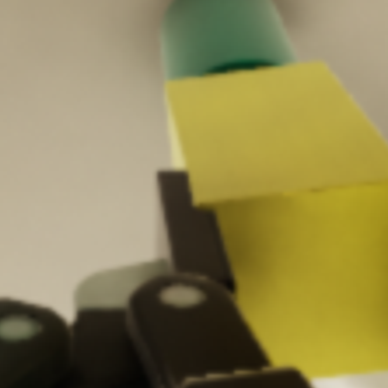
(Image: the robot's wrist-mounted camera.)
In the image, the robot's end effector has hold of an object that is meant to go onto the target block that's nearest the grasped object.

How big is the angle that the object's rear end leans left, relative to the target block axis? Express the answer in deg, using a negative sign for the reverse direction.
-3
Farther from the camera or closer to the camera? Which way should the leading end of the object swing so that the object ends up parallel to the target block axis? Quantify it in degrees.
4° closer
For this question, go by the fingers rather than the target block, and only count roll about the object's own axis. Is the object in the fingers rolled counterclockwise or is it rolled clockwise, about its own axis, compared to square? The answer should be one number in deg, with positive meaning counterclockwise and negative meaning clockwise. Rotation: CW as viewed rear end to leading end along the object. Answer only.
7
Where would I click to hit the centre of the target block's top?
[246, 131]
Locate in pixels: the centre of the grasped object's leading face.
[249, 144]
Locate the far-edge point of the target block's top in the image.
[264, 196]
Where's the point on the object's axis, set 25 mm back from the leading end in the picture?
[270, 193]
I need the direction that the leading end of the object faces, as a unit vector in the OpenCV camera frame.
[0.03, -0.36, 0.93]
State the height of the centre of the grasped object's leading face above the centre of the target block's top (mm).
2.6
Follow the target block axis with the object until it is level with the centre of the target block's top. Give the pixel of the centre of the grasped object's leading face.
[248, 139]
